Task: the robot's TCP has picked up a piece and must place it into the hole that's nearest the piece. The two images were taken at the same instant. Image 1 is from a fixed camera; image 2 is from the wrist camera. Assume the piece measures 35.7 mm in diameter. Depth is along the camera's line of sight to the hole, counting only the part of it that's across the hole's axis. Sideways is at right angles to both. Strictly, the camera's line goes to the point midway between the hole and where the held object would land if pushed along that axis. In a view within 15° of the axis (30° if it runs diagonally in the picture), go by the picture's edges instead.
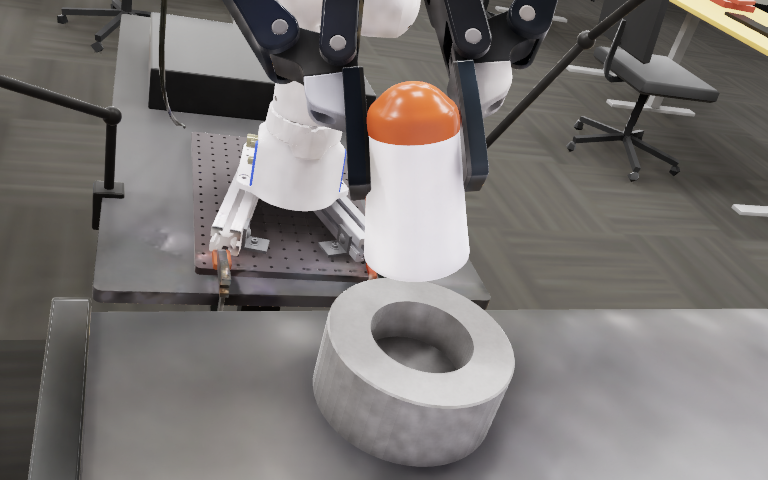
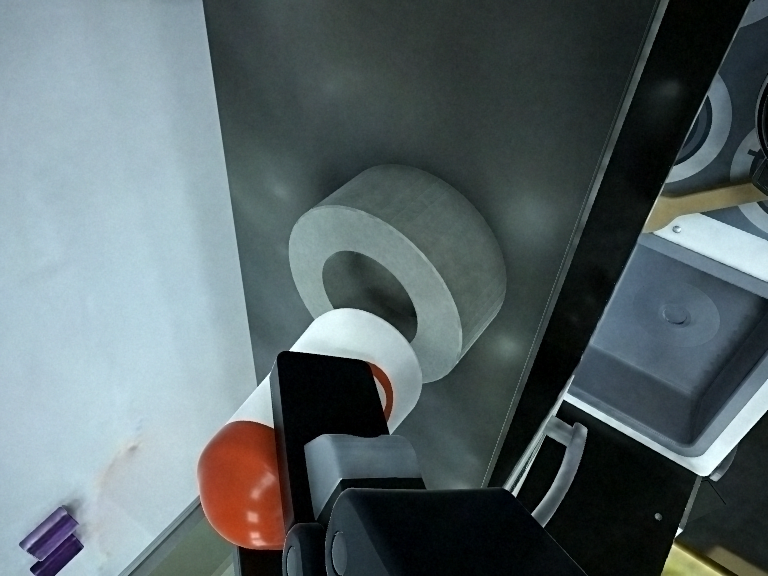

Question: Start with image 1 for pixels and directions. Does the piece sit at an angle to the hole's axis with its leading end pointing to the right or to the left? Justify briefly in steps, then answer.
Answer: Leading end at (416, 256)
50 mm back along its center line: (412, 115)
If it were straight, that would be at (458, 124)
The difference has a component of 46.0 px to the left
At about 3.25 px/mm, that's 46.0 / 3.25 = 14.2 mm
Its back end leans asin(14.2 / 50) = 16° that way, so its leading end points to the right
So: right
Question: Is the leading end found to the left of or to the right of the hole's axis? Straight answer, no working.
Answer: left
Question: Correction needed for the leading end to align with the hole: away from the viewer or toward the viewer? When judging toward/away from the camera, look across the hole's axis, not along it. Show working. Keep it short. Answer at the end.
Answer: Image 1: leading end at (416, 256), hole at (422, 335)
Image 2: leading end at (363, 363), hole at (368, 301)
Let g be the gap along the axis, d the offset away from image 1's camera, and s the offset to the right in image 1
s ≈ -10.2 mm
In image 1 it looks 24.4 mm out along the axis: 0.79 g + 0.61 d + 0.02 s = 24.4
In image 2 it looks 11.6 mm across the axis (down is positive): 1.0 d - 0.02 s = 11.6
Solving: g = 22.3 mm, d = 11.4 mm
So: toward
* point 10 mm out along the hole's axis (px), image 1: (430, 312)
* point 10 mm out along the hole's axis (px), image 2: (348, 320)
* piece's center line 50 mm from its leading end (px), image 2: (257, 490)
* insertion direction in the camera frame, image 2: [0.58, -0.55, 0.60]
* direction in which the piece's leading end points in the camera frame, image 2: [0.42, -0.43, 0.80]
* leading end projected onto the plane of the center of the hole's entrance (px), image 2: (408, 316)
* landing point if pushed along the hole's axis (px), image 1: (400, 307)
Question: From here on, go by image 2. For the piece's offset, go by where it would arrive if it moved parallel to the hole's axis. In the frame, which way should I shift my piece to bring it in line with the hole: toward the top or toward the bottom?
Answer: top
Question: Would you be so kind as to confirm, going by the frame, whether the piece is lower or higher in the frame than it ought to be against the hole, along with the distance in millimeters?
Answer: Lower, 12.0 mm
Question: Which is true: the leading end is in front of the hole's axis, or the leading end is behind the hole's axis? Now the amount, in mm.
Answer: in front, 9.5 mm
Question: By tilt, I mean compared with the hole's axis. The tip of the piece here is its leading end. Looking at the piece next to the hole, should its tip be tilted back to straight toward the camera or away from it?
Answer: Its tip should be tilted back toward the camera.
